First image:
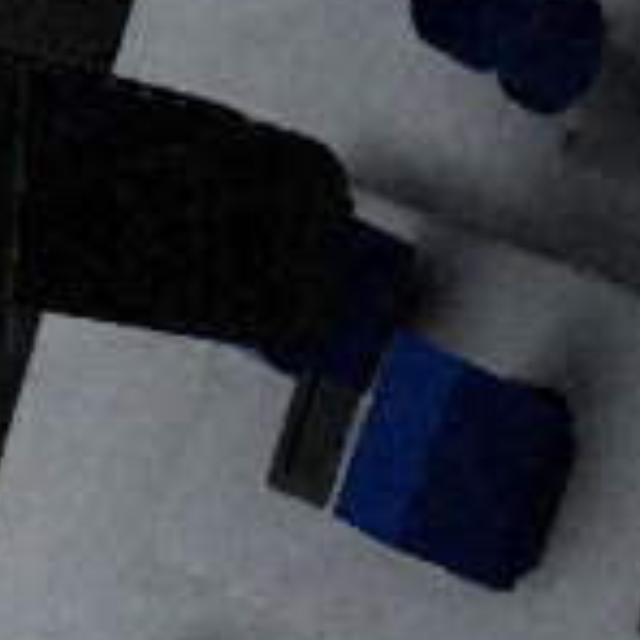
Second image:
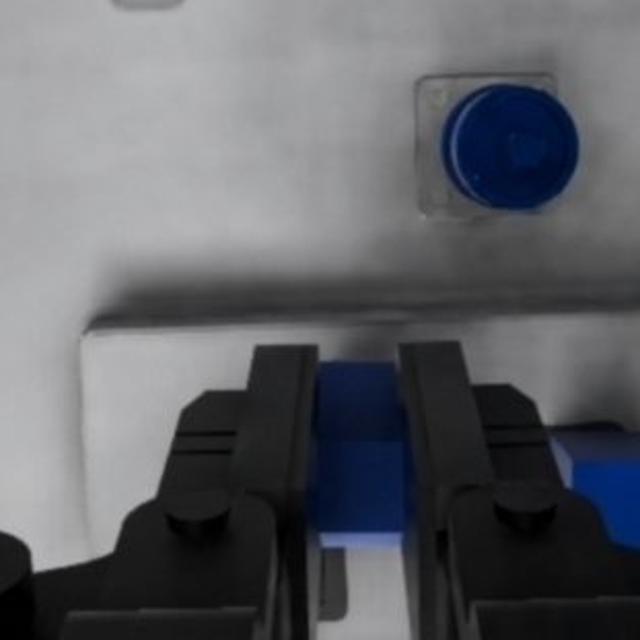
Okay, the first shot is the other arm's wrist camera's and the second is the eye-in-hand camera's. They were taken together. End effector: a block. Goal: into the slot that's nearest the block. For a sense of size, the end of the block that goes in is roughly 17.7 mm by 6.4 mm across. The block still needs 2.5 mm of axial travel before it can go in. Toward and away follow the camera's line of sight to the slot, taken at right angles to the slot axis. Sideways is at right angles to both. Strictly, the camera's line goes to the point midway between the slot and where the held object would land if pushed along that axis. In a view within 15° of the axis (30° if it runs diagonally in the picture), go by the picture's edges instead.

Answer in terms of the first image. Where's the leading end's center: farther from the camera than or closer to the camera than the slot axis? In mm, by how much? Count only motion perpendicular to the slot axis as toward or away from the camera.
closer, 7.9 mm
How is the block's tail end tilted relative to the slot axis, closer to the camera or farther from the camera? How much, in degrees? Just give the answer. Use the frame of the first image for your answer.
farther, 1°
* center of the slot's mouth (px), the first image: [324, 401]
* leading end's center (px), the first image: [376, 314]
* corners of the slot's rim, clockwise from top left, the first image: [331, 314], [367, 329], [316, 489], [281, 472]
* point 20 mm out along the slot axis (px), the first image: [170, 336]
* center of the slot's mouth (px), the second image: [293, 526]
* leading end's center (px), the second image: [358, 433]
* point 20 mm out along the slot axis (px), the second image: [291, 577]
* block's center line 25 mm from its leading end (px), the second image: [360, 485]
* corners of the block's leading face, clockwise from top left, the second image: [331, 358], [385, 358], [384, 506], [331, 507]
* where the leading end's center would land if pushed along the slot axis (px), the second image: [357, 428]
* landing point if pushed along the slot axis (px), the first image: [394, 323]
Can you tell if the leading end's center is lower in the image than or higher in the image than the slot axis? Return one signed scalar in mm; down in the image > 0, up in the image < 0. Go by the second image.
-11.8
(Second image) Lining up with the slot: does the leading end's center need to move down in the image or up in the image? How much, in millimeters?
down, 11.8 mm
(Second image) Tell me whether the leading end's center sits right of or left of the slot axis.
right
